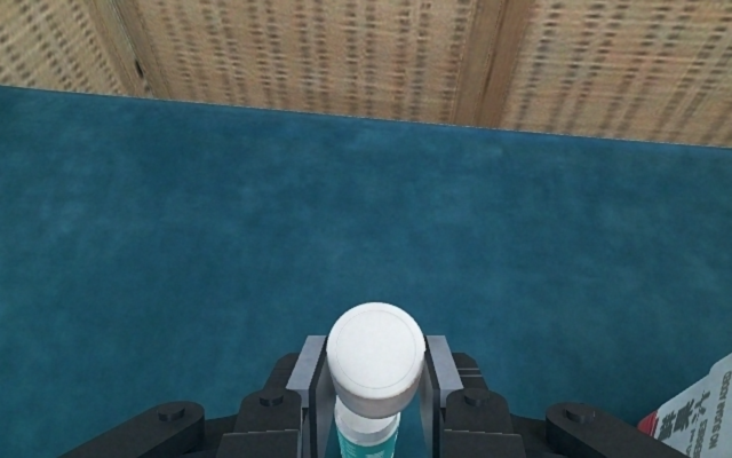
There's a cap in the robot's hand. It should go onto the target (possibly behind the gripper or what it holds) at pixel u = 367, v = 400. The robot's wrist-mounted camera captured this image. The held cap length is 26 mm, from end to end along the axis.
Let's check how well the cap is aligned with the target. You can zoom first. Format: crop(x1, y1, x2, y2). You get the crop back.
crop(260, 248, 470, 458)
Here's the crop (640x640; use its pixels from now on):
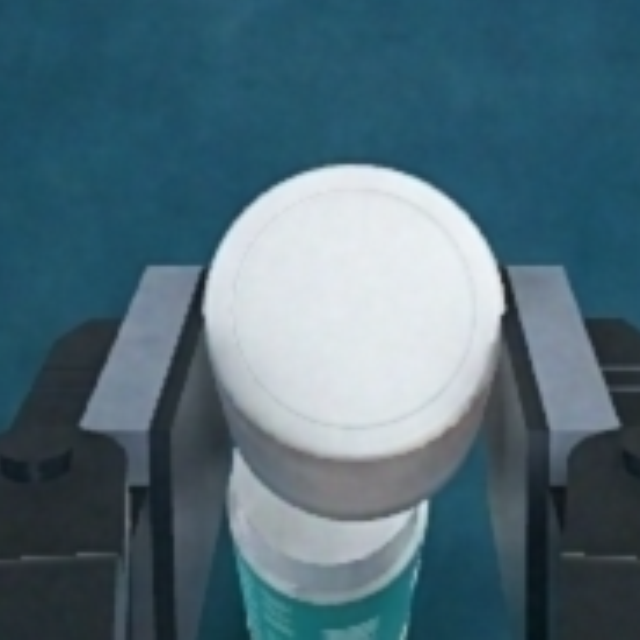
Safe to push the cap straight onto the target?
No. Swing the cap's top 4° to the far side, pivoting on its lower end. Move the cap 3 mm left and 2 mm to the far side. Then push it straight on.
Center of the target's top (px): (328, 464)
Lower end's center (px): (353, 385)
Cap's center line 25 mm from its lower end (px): (353, 307)
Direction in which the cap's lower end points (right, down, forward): [0.02, 0.49, 0.87]
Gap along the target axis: 35 mm
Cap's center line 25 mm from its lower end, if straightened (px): (356, 288)
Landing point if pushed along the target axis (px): (351, 486)
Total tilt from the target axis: 4°
